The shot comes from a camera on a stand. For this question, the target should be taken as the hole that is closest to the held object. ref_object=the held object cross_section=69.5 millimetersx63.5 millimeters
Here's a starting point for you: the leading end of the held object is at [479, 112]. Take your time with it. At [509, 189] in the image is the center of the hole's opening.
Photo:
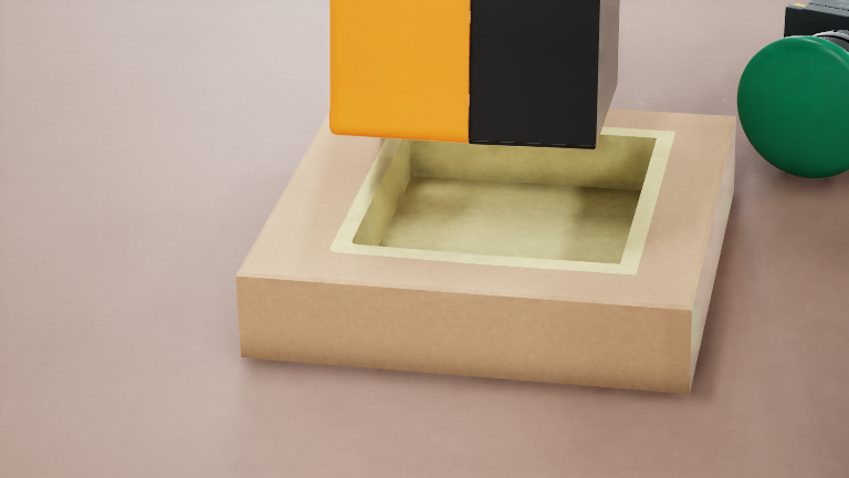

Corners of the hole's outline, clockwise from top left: [410, 122], [657, 137], [620, 264], [349, 245]
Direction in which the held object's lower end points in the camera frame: [-0.01, 0.96, 0.27]
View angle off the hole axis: 64°
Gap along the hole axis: 18.9 mm
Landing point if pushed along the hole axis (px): [480, 181]
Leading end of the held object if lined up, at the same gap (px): [508, 120]

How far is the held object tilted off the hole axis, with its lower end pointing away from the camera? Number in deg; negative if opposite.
-11

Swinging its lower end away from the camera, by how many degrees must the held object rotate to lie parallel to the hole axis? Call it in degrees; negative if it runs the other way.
11

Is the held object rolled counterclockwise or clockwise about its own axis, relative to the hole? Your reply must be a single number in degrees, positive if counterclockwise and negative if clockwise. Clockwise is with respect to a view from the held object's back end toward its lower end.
3

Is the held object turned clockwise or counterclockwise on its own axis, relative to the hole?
Counterclockwise

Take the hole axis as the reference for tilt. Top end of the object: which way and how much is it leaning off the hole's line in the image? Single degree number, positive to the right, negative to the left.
2°

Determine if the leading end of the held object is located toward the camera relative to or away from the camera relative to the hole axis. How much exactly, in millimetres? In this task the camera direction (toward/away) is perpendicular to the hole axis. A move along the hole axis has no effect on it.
Away, 4.9 mm

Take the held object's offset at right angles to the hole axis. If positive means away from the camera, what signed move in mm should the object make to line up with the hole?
-4.9 mm

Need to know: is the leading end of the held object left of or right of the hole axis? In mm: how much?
Left, 7.1 mm

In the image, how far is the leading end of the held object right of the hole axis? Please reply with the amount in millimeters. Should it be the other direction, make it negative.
-7.1

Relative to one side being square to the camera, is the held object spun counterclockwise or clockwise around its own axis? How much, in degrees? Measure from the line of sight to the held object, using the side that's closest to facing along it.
Clockwise, 7°
